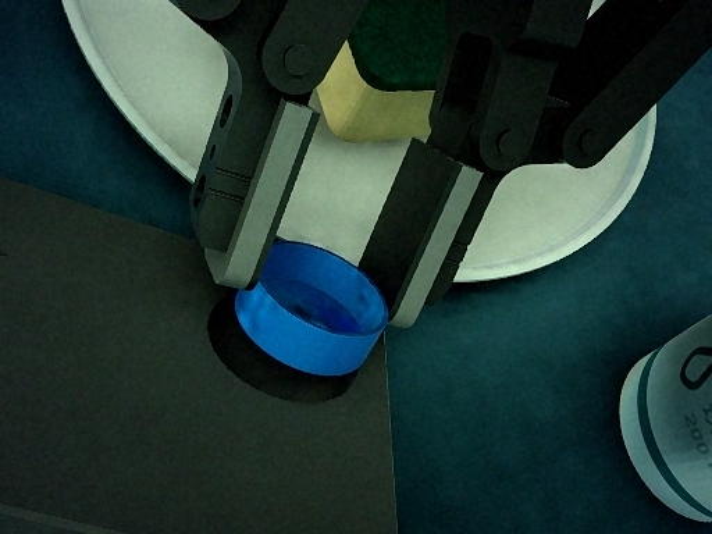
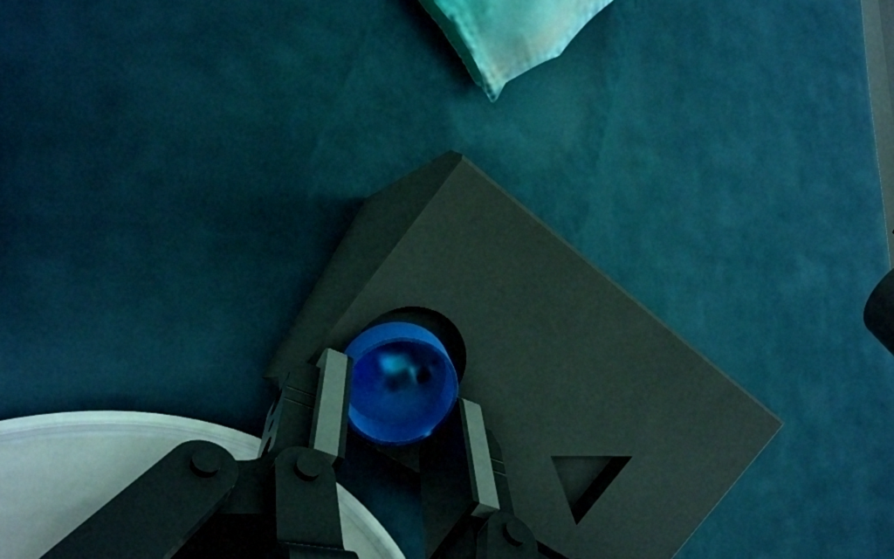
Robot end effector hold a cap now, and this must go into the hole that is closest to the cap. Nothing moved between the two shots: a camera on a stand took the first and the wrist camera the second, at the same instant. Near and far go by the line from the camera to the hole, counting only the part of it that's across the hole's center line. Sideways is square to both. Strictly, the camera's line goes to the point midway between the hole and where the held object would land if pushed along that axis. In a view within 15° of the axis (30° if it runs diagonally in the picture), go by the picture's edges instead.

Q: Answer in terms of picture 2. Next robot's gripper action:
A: Swing the cap's rear end 4 degrees to the right, pivoting on its leading end. Move the cap 5 mm to the right. Then slide it straight in.
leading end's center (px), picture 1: (302, 324)
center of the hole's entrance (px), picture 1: (285, 342)
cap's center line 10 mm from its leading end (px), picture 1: (321, 288)
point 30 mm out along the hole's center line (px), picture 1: (340, 227)
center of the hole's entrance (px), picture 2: (408, 364)
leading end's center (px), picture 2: (394, 374)
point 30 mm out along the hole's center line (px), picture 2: (435, 416)
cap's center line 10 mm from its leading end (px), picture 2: (399, 391)
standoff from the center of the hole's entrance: 3 mm
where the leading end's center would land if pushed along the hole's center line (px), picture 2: (392, 370)
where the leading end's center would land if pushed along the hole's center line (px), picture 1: (297, 333)
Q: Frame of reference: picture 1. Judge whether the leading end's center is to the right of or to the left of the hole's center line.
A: right
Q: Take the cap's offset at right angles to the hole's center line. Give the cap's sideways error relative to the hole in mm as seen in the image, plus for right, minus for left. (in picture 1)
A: +2 mm
